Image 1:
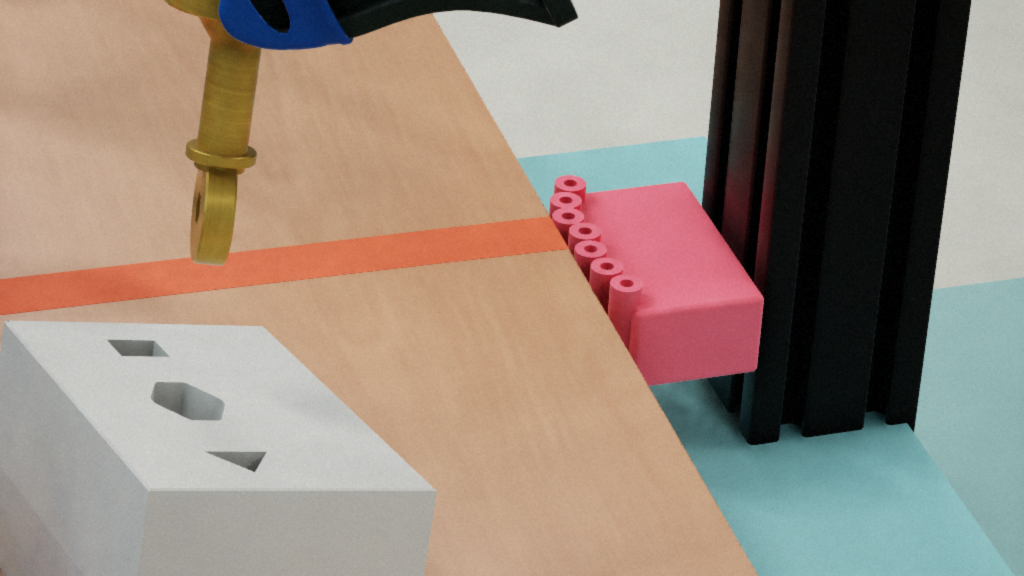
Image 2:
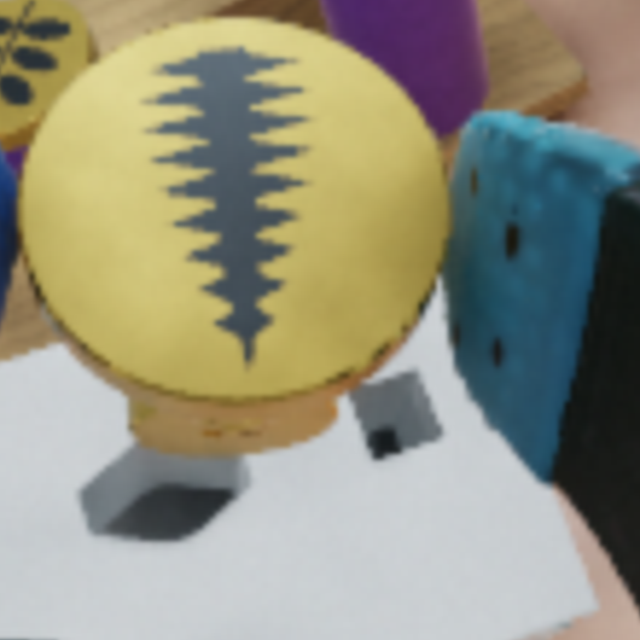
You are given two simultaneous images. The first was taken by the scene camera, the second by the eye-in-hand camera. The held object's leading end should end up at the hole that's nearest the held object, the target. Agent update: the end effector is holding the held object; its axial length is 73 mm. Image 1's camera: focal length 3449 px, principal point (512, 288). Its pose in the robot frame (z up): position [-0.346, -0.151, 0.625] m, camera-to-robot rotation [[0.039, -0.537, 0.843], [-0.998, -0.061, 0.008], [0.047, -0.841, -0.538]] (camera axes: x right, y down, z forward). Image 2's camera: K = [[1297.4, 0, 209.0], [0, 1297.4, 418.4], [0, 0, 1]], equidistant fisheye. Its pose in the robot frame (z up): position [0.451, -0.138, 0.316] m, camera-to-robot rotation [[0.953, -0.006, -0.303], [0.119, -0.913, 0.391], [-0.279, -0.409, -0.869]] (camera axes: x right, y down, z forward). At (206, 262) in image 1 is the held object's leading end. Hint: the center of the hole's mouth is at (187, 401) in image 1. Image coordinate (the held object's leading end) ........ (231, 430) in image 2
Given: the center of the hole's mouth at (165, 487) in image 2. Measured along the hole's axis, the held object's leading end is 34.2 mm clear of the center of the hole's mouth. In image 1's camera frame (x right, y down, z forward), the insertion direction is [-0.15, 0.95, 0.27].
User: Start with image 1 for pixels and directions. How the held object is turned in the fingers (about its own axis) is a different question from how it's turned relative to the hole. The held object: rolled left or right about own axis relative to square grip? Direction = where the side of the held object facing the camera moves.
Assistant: Right
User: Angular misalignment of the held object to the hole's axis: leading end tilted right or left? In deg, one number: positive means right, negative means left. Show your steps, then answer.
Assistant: Leading end at (206, 262)
50 mm back along its center line: (232, 73)
If it were straight, that would be at (232, 72)
The difference has a component of 0.0 px left
At about 3.99 px/mm, that's 0.0 / 3.99 = 0.0 mm
Its rear end leans asin(0.0 / 50) = 0° that way
Final answer: 0
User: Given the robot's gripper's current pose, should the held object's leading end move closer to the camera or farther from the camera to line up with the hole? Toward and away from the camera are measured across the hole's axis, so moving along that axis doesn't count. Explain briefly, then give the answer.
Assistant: Image 1: leading end at (206, 262), hole at (187, 401)
Image 2: leading end at (231, 430), hole at (165, 487)
Let g be the gap along the axis, d the offset away from image 1's camera, and s the offset to the right in image 1
s ≈ -0.1 mm
In image 1 it looks 35.8 mm out along the axis: 0.95 g + 0.31 d = 35.8
In image 2 it looks 10.5 mm across the axis (right is positive): 0.98 d - 0.18 s = 10.5
Solving: g = 34.2 mm, d = 10.7 mm
Final answer: Closer
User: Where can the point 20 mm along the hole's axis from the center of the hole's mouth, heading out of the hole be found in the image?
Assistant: (198, 326)
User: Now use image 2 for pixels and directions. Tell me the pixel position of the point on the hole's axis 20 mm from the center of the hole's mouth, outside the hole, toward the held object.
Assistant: (160, 455)
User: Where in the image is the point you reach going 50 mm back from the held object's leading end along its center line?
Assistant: (233, 293)
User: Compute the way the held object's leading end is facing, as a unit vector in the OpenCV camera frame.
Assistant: [0.01, 0.30, 0.95]
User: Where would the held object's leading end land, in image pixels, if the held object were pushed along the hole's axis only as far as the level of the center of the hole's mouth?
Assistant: (228, 490)
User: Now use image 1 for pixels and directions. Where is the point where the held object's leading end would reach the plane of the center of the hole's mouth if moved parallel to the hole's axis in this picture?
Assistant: (189, 388)
